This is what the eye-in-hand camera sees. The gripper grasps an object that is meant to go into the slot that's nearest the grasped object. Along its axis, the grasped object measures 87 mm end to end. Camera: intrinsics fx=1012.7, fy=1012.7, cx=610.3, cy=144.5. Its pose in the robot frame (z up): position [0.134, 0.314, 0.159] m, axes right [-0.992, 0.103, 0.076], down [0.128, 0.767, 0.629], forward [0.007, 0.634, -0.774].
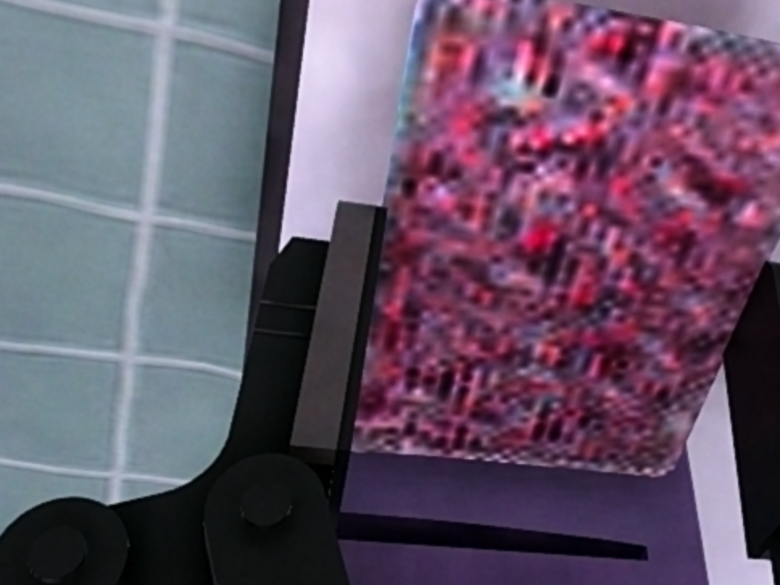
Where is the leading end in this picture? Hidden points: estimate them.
[511, 462]
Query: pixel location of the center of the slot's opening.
[485, 536]
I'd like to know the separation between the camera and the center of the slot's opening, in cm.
19.6 cm
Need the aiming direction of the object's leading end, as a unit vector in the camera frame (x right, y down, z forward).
[-0.25, 0.81, 0.54]
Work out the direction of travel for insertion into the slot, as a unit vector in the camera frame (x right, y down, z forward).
[-0.26, 0.76, 0.59]
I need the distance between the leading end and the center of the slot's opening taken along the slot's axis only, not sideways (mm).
19
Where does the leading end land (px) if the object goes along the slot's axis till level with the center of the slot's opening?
[490, 521]
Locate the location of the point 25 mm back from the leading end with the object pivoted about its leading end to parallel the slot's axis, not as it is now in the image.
[544, 370]
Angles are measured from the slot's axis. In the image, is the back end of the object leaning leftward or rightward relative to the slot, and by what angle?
Leftward, 2°
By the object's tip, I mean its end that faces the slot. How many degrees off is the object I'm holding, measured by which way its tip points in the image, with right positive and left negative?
2°
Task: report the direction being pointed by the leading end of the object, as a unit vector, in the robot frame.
[0.35, 0.93, 0.07]
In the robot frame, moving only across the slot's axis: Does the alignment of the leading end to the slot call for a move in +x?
yes
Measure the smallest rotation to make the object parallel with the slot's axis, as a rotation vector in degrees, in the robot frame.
[-4, 1, 0]
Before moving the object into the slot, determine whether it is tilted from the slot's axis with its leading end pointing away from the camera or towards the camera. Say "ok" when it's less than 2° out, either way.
towards
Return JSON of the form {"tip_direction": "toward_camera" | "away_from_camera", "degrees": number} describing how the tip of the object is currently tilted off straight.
{"tip_direction": "toward_camera", "degrees": 4}
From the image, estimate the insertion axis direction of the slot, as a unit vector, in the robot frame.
[0.36, 0.93, 0.00]
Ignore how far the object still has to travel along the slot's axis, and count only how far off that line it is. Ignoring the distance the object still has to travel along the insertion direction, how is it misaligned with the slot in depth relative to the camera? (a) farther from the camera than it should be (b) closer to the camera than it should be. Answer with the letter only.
a
